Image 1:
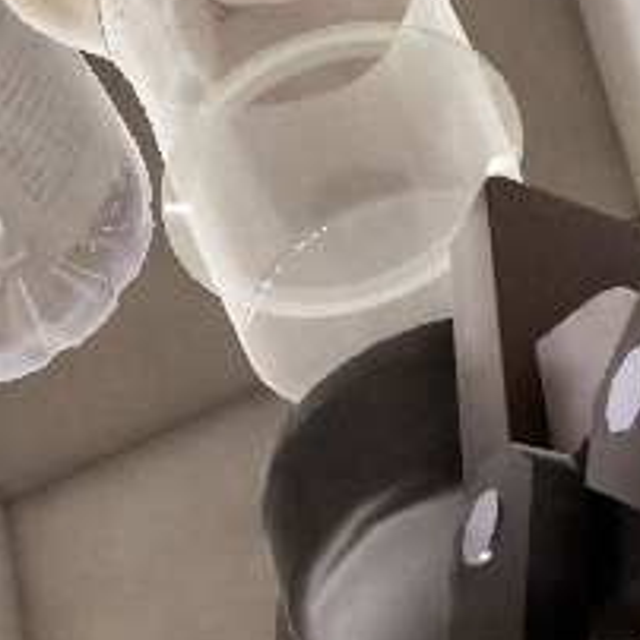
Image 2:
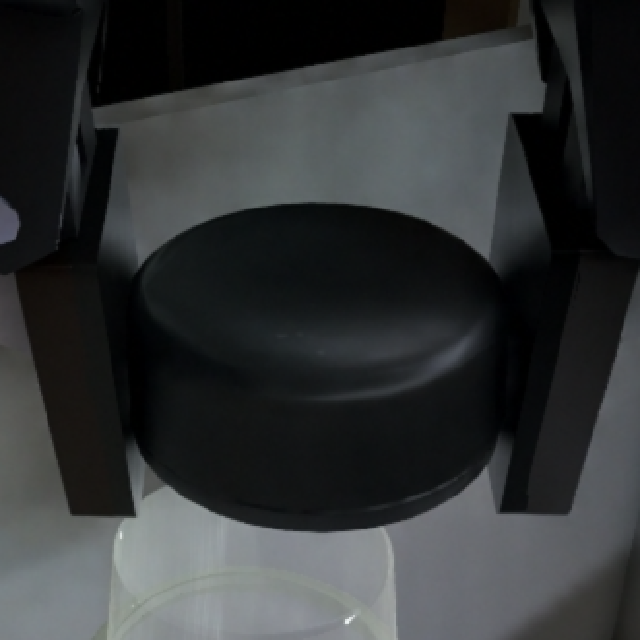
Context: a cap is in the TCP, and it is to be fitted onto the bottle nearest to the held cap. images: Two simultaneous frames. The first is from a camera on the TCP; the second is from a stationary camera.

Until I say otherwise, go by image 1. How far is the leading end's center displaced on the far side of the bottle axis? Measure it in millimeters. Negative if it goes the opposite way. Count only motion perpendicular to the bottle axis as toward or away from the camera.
8.2

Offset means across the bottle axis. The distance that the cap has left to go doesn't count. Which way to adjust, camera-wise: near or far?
Near.

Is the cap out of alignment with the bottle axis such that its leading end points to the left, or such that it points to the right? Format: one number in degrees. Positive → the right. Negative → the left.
4

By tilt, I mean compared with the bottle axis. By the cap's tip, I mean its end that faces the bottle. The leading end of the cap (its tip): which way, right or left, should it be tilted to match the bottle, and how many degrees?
Left, 4°

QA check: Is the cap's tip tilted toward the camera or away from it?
The tip is tilted 6° away from the camera.

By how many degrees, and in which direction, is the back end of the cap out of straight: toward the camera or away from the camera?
6°, toward the camera
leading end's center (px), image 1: (468, 466)
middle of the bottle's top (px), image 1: (401, 311)
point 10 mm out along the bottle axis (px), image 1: (431, 386)
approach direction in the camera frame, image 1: [-0.29, -0.67, 0.68]
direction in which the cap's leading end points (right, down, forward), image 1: [-0.20, -0.62, 0.76]
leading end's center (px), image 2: (311, 406)
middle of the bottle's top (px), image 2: (252, 540)
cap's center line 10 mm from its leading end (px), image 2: (311, 329)
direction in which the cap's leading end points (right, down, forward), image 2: [0.07, 0.84, 0.54]
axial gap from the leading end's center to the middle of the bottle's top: 14.1 mm
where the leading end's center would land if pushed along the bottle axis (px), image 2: (306, 513)
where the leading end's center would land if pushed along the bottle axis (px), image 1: (425, 359)
